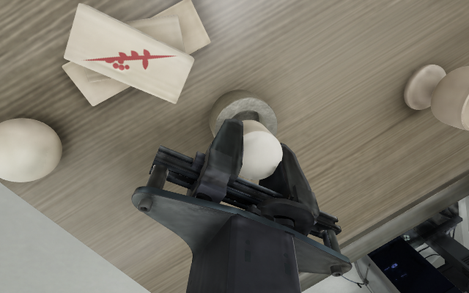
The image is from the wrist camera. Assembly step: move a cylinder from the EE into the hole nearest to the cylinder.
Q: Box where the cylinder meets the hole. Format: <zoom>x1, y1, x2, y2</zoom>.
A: <zoom>200, 100, 300, 200</zoom>
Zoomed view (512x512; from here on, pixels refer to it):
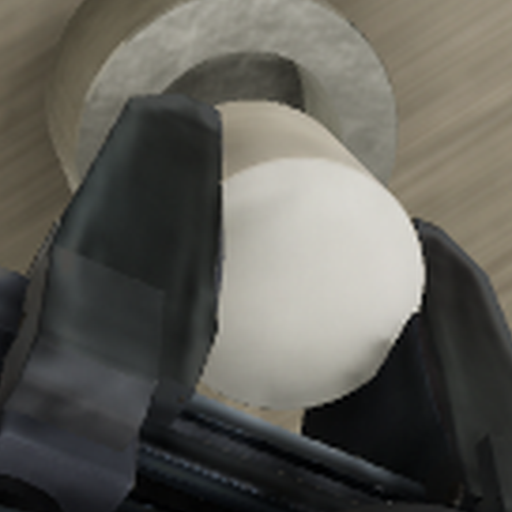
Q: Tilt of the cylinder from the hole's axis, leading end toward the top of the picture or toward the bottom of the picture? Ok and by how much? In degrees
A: down, 7 deg
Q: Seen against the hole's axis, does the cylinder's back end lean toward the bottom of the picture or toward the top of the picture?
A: up
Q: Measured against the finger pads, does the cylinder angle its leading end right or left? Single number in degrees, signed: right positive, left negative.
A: 0
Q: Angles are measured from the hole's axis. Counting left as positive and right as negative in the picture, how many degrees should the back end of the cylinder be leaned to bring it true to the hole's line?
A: -6°
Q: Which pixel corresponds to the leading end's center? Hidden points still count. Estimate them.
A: (246, 210)
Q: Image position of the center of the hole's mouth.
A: (240, 153)
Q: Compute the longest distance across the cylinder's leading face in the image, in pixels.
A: 226 px
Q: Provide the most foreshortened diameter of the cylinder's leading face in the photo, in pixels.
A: 211 px
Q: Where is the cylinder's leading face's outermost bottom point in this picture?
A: (246, 315)
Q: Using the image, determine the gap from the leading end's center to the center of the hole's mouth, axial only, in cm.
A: 2.03 cm
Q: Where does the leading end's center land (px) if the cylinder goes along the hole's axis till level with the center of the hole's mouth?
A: (207, 155)
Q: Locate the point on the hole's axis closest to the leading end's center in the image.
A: (282, 208)
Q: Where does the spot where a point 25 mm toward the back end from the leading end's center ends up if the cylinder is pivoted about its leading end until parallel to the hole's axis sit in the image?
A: (306, 296)
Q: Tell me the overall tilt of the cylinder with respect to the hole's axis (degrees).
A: 9 deg
